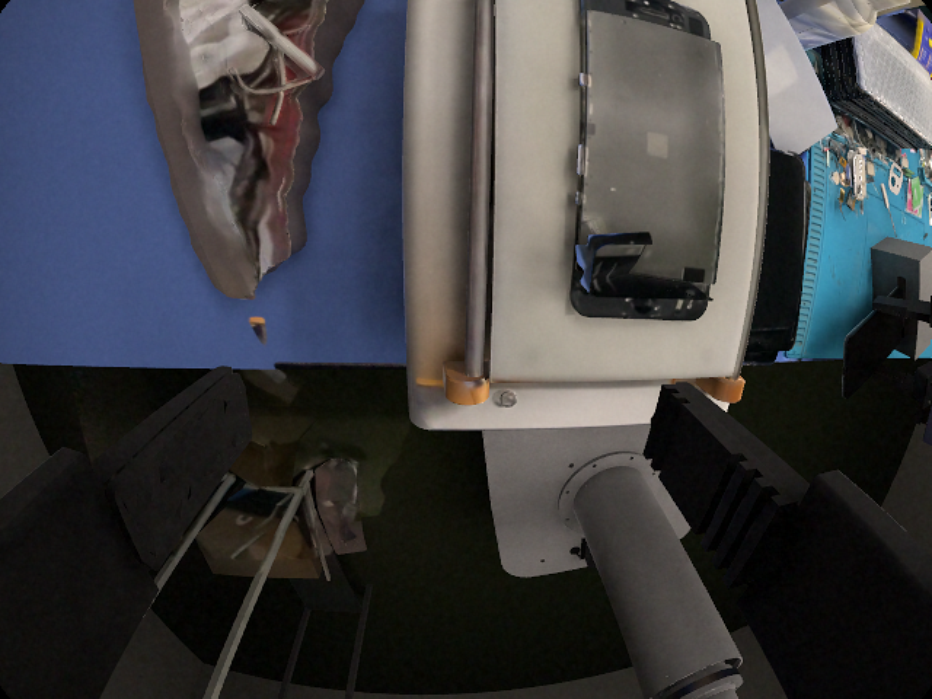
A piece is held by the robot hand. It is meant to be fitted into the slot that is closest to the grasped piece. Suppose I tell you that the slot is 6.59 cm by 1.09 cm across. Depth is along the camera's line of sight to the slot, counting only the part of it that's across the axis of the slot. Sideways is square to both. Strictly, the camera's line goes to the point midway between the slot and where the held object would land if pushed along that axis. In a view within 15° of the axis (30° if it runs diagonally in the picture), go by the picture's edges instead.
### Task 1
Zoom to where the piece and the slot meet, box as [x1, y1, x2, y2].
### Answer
[772, 260, 932, 420]
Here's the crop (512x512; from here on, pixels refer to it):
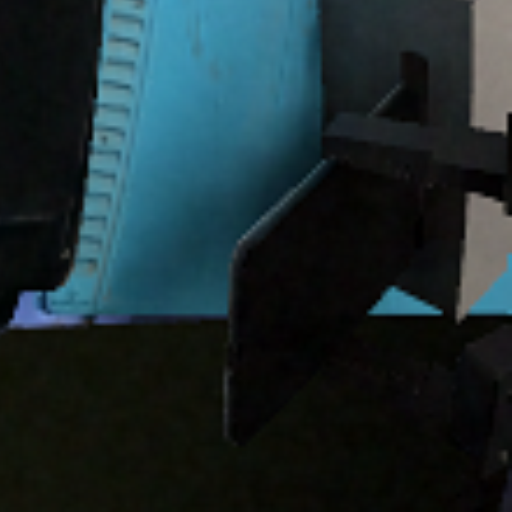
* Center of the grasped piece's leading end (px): (412, 169)
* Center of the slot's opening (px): (413, 152)
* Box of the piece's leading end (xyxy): [401, 83, 420, 251]
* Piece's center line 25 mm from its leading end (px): (383, 201)
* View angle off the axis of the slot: 38.1 deg
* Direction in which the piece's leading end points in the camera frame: [0.91, -0.42, -0.02]
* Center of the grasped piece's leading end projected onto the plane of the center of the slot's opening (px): (414, 167)
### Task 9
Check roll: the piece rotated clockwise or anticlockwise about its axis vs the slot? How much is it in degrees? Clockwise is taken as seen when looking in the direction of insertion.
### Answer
1.0 deg anticlockwise
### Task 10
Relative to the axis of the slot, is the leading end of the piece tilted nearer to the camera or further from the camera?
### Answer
Further
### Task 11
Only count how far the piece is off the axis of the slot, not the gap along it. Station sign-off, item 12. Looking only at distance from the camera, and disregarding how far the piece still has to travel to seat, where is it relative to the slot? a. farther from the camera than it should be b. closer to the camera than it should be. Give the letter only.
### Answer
a
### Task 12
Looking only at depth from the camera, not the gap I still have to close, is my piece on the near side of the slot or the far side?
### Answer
It's on the far side.
